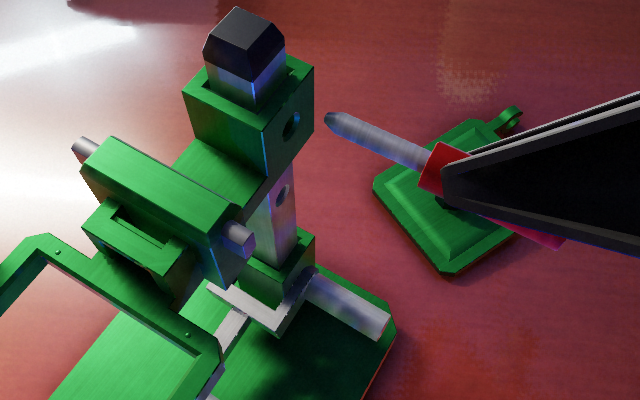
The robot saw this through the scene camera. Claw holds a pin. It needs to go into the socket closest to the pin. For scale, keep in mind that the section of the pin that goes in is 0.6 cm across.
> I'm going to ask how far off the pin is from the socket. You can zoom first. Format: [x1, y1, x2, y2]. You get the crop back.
[260, 30, 460, 230]
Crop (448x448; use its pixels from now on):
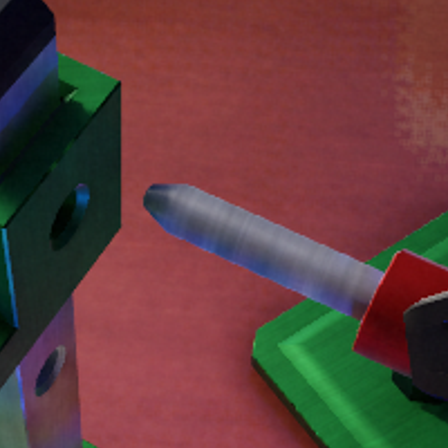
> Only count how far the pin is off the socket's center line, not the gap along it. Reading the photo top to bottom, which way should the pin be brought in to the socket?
Toward the bottom
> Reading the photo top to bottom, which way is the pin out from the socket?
Toward the top
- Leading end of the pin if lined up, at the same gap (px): (119, 243)
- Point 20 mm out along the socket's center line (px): (217, 292)
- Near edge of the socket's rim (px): (58, 212)
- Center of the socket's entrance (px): (67, 217)
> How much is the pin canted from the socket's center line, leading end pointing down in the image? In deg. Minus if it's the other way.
+1.7
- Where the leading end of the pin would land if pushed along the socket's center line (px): (94, 168)
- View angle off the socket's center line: 70.3°
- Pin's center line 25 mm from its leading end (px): (343, 283)
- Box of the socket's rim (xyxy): [51, 190, 83, 243]
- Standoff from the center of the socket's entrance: 7.1 mm
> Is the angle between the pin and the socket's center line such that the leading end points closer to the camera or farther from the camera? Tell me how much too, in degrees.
Closer, 1.7°
